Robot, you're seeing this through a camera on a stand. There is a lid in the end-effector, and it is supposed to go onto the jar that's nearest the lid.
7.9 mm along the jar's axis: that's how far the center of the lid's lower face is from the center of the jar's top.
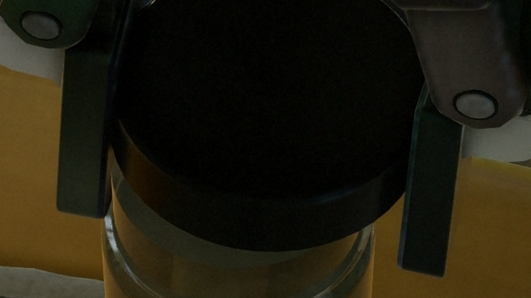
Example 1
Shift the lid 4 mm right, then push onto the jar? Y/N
No. That move goes the wrong way. Shift the lid 4 mm left. Then slide it straight on.

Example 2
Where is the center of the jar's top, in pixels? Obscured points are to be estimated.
[237, 165]

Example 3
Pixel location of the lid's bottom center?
[267, 127]

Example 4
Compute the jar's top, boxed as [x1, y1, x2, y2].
[111, 69, 364, 267]

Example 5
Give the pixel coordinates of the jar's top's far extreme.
[238, 68]

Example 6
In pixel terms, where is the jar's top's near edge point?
[236, 268]

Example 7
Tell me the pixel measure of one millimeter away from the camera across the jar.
5.6

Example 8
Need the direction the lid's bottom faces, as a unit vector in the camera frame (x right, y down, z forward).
[-0.01, 0.63, 0.78]

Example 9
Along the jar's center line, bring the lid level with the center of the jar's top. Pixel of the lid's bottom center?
[266, 162]

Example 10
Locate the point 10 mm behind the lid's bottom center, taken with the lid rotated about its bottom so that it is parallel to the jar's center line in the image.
[267, 80]

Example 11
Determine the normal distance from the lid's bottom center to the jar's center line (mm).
4 mm
